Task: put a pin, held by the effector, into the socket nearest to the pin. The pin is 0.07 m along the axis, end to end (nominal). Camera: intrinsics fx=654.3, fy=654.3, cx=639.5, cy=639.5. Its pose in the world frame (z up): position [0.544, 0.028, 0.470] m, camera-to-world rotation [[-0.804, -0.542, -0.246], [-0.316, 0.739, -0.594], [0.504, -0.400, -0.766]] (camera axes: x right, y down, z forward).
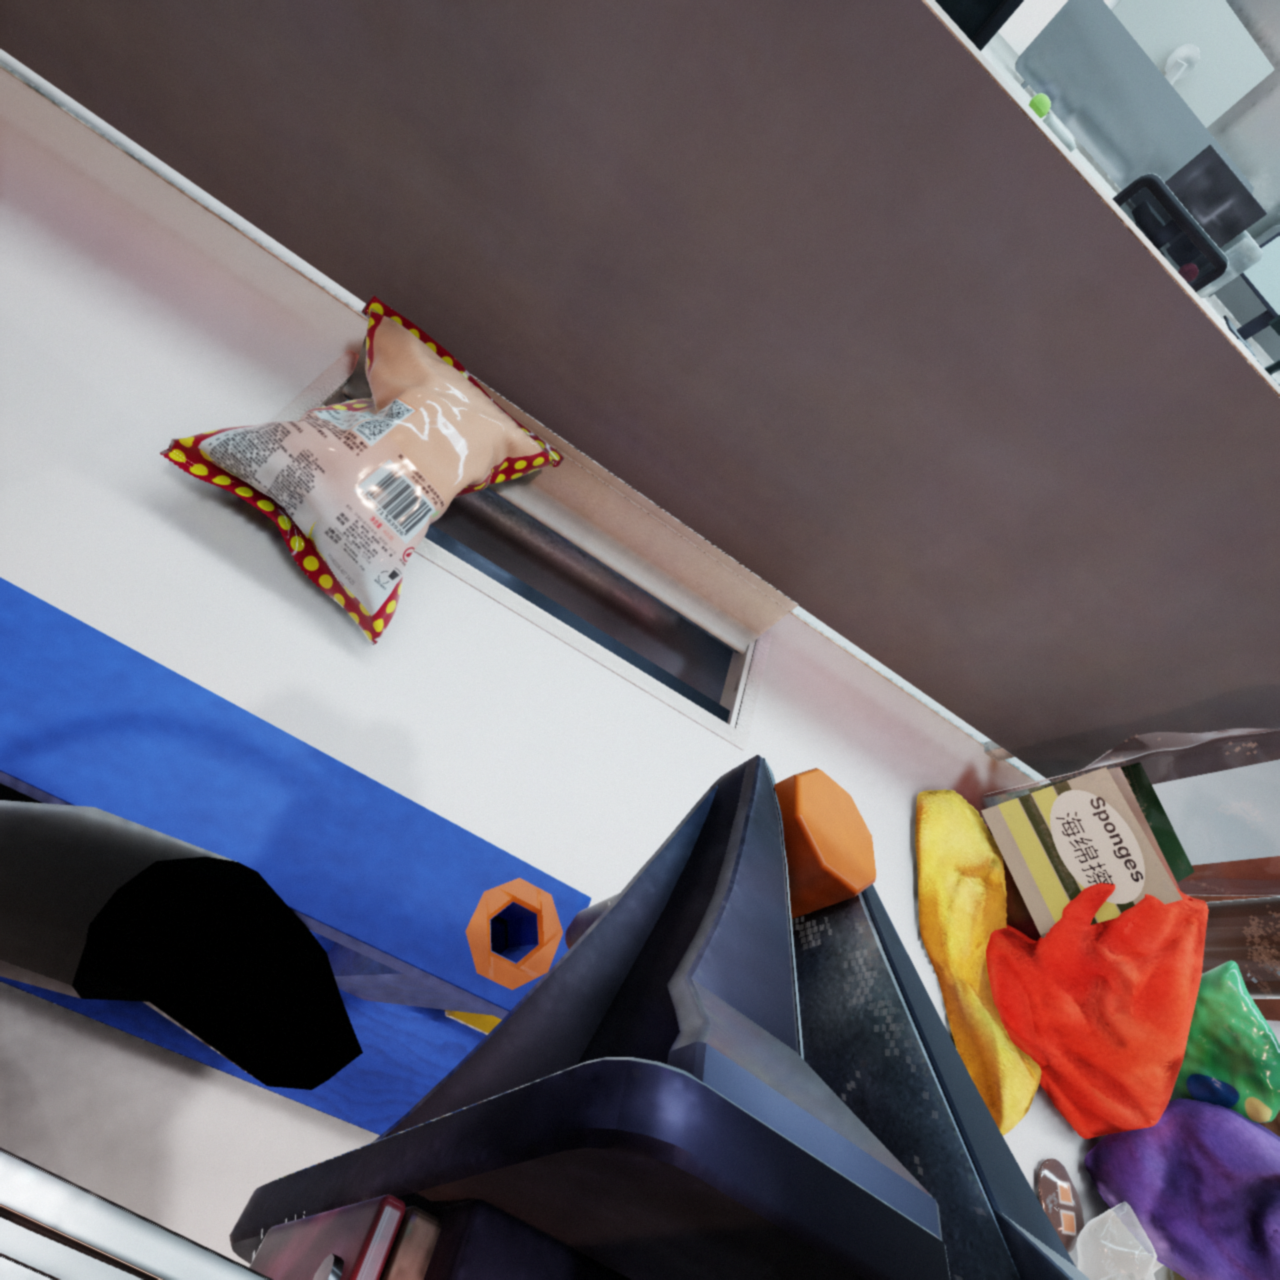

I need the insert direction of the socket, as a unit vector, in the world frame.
[0.00, 0.00, -1.00]
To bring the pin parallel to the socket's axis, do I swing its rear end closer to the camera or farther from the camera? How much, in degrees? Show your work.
Leading end at (576, 939)
50 mm back along its center line: (746, 866)
If it were straight, that would be at (709, 923)
The difference has a component of 53.9 px farther from the camera
At about 4.66 px/mm, that's 53.9 / 4.66 = 11.6 mm
Its rear end leans asin(11.6 / 50) = 13° that way, so its leading end points closer to the camera
Answer: closer, 13°
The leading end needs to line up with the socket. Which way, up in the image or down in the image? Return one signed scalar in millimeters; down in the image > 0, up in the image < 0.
-3.2
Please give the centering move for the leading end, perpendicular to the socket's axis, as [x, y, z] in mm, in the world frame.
[9.0, 1.5, 0.0]
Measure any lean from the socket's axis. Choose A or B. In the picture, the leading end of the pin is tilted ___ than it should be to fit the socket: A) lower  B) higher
A
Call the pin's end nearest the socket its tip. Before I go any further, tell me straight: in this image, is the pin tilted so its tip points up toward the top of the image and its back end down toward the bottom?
No
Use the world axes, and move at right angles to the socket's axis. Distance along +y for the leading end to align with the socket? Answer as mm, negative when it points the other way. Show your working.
Move down in the image ≈ -3.2 mm, along [-0.50, 0.87, 0.00]
Move farther from the camera ≈ -8.6 mm, along [-0.87, -0.50, 0.00]
y: -3.2 × 0.87 + -8.6 × -0.5 = 1.5 mm
Answer: 1.5
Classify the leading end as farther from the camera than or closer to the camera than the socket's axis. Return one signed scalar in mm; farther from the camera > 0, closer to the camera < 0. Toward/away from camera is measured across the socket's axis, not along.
8.6
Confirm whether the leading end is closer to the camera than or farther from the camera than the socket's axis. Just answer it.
farther
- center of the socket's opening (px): (516, 931)
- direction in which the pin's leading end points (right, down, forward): [-0.66, 0.51, 0.55]
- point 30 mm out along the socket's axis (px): (570, 923)
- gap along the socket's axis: 13.9 mm
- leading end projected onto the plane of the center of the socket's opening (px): (551, 942)
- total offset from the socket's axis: 9.2 mm
